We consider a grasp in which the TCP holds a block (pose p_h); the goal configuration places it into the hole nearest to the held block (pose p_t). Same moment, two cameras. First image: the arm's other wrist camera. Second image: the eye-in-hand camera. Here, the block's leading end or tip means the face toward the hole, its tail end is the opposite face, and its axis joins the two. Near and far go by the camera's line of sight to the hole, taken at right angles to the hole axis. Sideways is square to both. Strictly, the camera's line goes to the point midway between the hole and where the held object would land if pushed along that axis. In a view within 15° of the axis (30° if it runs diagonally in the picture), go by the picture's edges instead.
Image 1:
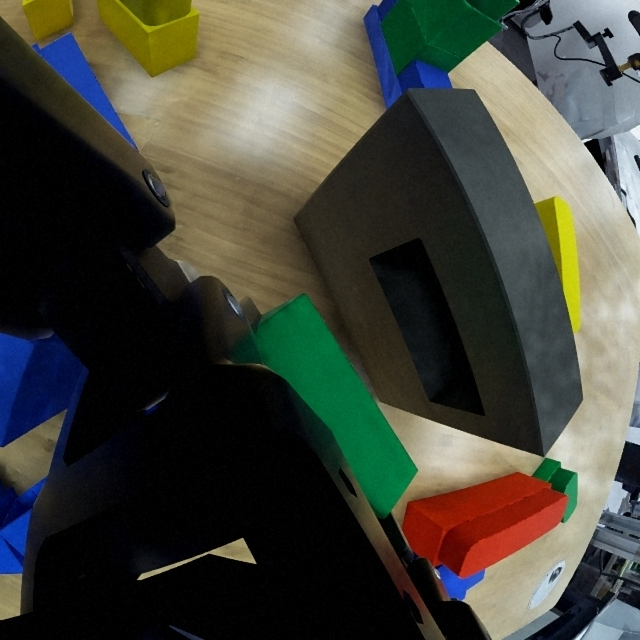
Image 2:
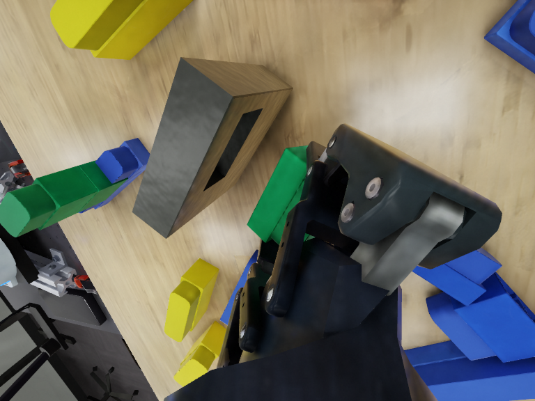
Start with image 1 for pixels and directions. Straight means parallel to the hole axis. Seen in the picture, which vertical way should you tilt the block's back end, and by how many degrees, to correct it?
Up, 13°
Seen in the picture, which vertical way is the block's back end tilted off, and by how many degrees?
Down, 13°
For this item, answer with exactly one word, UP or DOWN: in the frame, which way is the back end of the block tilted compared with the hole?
DOWN
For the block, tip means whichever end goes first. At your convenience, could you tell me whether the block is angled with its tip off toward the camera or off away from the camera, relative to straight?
Away
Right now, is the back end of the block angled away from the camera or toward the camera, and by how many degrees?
Toward the camera, 15 degrees
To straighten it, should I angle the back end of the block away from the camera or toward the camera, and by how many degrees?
Away from the camera, 15 degrees
